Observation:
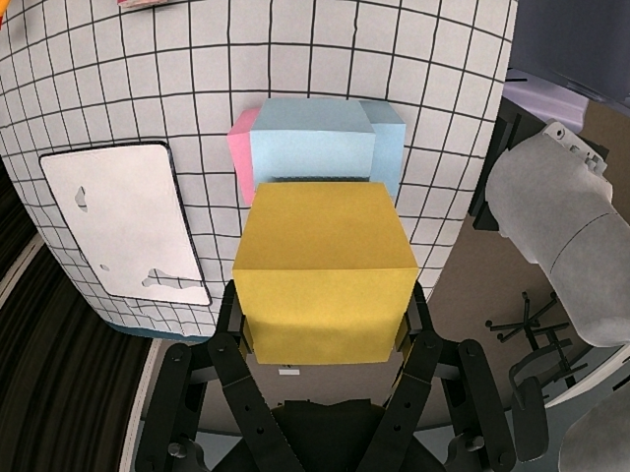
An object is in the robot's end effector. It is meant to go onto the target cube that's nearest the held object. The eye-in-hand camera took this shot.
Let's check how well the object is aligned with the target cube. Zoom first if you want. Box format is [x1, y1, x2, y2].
[200, 30, 530, 360]
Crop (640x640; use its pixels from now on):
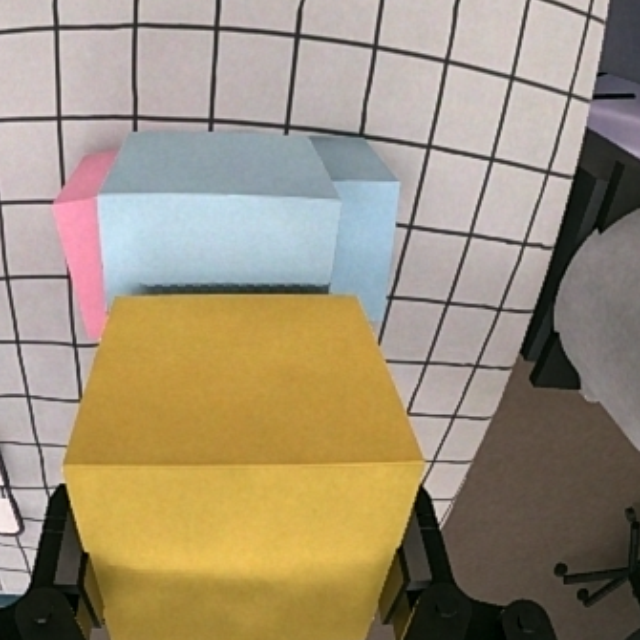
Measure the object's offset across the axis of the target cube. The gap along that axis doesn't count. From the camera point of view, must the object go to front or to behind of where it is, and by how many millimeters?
To front, 25.3 mm
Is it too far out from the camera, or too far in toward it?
Too far out from the camera, 25.3 mm.
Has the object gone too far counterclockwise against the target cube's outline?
Yes
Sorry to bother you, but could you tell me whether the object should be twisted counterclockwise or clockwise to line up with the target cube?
Clockwise
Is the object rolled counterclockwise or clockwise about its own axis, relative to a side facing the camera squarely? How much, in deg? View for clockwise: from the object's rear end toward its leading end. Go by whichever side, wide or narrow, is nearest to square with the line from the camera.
Clockwise, 2.4 degrees
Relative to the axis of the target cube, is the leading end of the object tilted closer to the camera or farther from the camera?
Farther
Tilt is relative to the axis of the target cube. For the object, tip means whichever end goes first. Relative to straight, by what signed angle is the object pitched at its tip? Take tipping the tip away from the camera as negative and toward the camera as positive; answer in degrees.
-4.1°
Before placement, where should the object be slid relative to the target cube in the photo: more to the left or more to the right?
It should be slid more to the left.
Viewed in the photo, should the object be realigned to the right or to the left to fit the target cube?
Left
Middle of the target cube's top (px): [216, 301]
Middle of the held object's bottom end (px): [235, 392]
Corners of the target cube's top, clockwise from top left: [94, 193], [345, 200], [314, 391], [112, 387]
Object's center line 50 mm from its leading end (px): [239, 511]
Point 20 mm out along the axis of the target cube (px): [217, 339]
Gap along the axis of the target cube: 14.0 mm
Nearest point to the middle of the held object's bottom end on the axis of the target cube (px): [216, 327]
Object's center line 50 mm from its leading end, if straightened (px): [240, 520]
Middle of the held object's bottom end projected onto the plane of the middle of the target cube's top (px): [234, 365]
